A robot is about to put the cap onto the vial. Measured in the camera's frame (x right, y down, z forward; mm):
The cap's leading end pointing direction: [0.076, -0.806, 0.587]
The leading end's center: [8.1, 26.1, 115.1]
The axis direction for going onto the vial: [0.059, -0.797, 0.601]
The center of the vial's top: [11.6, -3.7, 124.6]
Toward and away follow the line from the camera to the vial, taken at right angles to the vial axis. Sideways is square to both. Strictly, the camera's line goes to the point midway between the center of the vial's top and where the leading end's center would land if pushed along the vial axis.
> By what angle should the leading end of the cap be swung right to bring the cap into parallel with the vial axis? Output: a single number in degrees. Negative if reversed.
-1

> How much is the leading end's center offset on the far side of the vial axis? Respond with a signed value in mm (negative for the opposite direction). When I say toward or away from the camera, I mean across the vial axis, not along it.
+10.2

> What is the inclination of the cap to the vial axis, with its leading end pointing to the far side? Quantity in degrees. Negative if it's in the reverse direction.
-1
